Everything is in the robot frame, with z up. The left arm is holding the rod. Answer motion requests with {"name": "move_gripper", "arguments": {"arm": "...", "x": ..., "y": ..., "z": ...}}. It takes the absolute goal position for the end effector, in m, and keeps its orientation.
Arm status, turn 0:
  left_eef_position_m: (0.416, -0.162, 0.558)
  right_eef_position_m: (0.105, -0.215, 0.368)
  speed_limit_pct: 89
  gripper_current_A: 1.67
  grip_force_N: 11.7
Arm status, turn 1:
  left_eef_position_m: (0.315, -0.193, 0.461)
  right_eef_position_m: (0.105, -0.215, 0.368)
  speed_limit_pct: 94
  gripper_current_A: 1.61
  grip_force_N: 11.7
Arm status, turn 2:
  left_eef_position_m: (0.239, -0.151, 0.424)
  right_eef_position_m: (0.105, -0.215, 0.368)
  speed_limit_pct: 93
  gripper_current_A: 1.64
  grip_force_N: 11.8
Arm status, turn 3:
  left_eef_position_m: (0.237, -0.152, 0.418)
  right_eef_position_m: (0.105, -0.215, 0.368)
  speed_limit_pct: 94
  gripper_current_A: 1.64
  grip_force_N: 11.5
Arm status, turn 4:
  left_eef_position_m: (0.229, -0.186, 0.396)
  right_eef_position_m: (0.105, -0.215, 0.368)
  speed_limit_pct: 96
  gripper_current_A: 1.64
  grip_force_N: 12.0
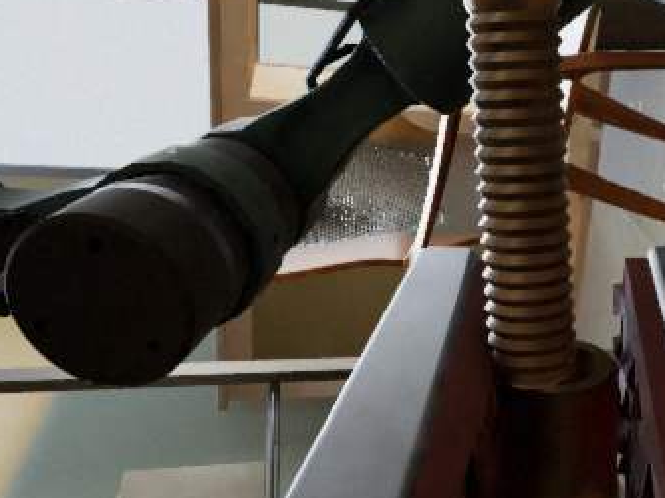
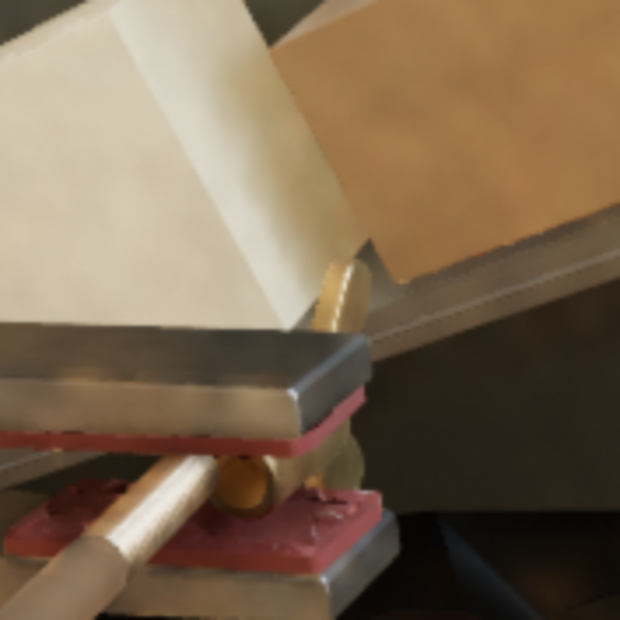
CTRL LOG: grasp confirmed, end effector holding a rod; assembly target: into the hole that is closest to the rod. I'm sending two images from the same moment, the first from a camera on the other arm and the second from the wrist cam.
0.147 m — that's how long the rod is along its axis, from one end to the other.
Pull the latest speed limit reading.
96%

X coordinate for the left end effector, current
0.229 m

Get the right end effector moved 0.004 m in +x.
{"name": "move_gripper", "arguments": {"arm": "right", "x": 0.109, "y": -0.215, "z": 0.368}}
